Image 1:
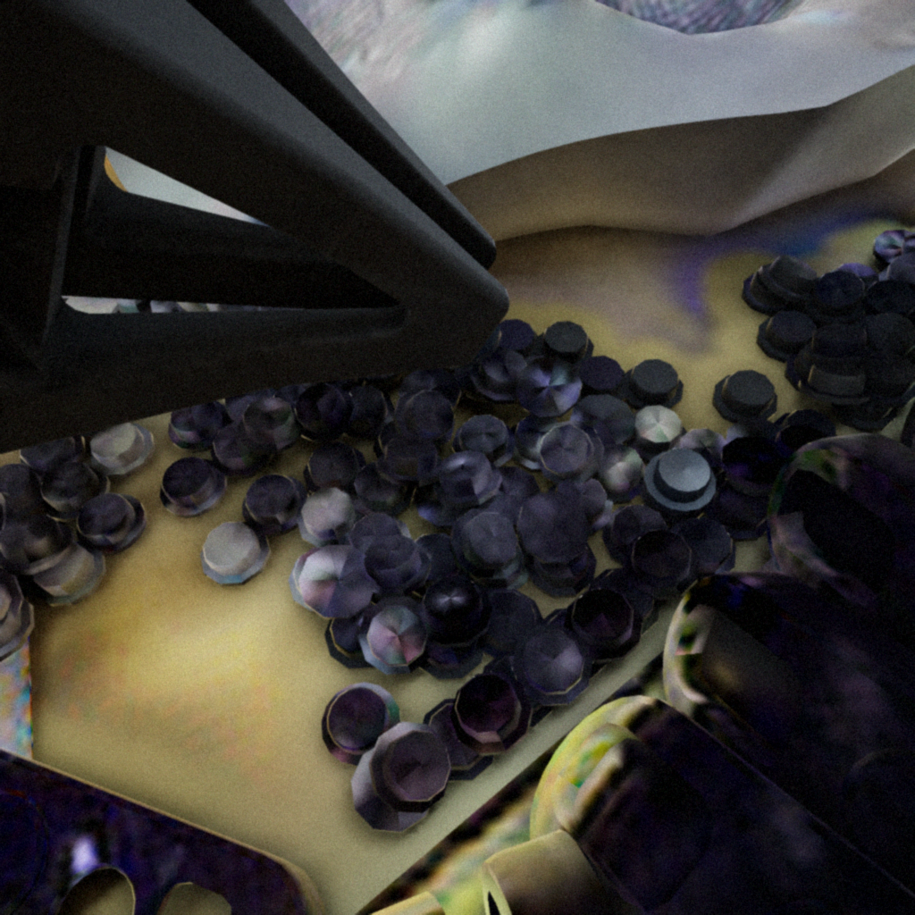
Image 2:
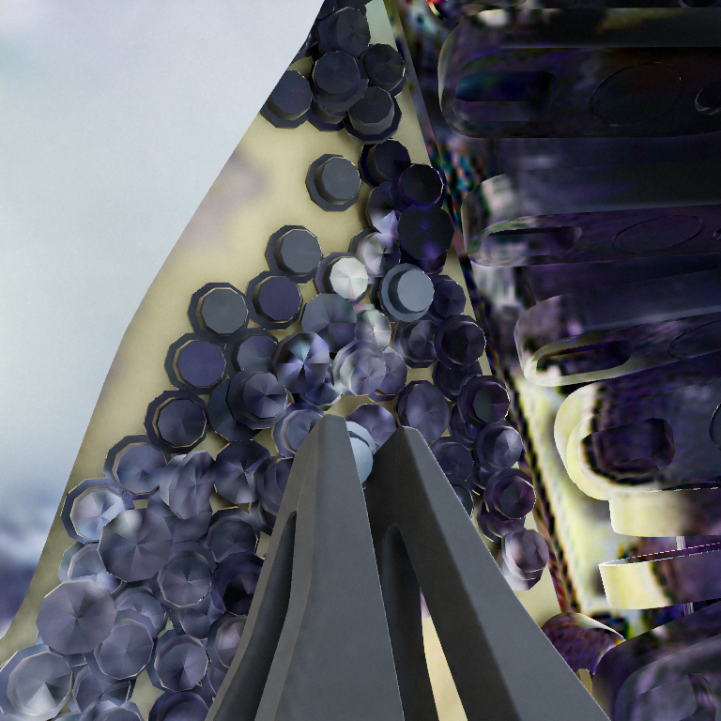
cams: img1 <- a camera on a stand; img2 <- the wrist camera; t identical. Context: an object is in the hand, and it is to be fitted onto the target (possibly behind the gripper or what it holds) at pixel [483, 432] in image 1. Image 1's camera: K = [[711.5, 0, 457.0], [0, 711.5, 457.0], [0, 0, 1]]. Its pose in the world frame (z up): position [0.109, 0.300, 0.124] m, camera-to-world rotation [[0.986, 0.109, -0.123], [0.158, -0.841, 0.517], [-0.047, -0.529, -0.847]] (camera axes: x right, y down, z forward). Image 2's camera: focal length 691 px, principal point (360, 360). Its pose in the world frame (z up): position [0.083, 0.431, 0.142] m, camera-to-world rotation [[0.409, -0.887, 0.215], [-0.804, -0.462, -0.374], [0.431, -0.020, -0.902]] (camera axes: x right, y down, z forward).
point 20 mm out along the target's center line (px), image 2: (348, 441)
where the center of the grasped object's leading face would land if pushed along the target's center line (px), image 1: (468, 420)

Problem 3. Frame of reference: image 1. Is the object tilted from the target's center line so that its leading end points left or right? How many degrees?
11° right

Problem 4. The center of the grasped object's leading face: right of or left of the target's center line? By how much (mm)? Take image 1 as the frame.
3 mm left

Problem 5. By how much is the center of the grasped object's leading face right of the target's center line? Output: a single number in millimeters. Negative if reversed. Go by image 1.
-3
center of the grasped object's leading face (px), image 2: (338, 455)
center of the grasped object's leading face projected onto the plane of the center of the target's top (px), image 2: (291, 443)

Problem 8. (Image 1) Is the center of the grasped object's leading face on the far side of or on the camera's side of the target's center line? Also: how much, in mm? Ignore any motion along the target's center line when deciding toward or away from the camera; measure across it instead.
3 mm to the far side

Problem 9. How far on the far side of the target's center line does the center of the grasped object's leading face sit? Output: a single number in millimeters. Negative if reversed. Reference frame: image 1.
3

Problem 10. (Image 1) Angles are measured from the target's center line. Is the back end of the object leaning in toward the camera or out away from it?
away
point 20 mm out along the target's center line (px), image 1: (481, 368)
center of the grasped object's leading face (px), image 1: (463, 339)
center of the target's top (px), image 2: (308, 433)
